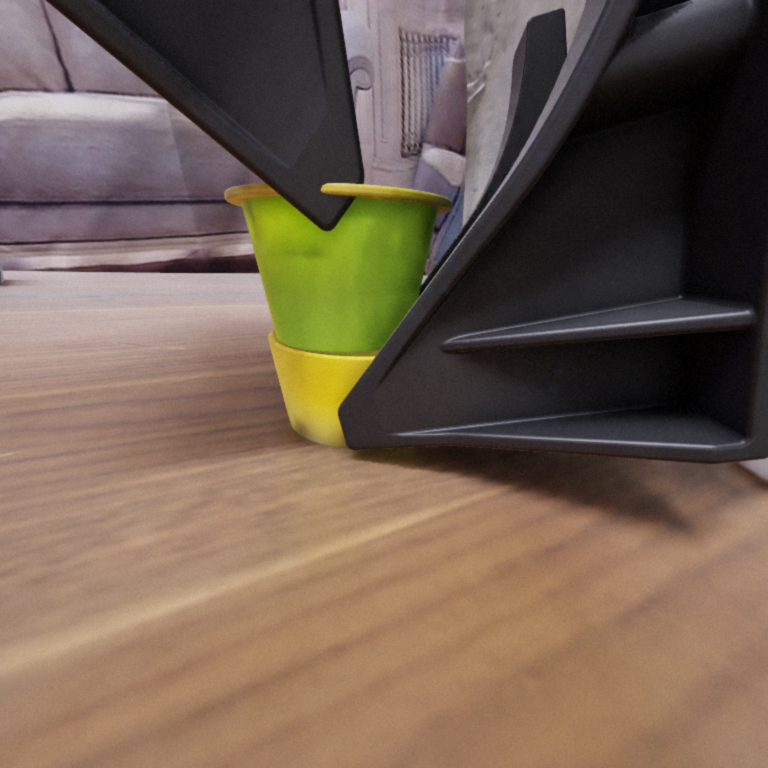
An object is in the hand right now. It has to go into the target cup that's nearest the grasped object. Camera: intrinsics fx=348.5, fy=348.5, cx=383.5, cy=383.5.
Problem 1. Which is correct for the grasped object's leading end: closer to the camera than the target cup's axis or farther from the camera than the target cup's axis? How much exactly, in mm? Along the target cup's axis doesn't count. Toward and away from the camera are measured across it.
closer, 3.8 mm

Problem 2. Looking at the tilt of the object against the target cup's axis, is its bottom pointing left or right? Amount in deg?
right, 1°

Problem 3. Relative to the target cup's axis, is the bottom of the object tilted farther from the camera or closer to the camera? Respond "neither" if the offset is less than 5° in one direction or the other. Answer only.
neither

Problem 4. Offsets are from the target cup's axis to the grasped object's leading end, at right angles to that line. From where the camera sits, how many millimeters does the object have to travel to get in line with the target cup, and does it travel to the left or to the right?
3.5 mm, to the right

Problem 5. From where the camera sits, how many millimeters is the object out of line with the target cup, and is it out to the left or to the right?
3.5 mm, to the left
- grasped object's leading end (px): (344, 334)
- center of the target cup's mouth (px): (356, 334)
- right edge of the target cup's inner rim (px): (434, 336)
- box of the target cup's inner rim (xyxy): [272, 318, 435, 357]
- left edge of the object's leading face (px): (277, 333)
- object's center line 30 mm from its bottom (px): (342, 223)
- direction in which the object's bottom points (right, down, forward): [-0.03, 0.93, 0.37]
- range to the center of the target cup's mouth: 10.9 cm

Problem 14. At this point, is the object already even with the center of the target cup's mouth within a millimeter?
yes
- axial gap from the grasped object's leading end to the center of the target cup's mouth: 0.7 mm
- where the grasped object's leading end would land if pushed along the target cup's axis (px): (344, 336)
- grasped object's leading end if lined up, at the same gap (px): (356, 331)
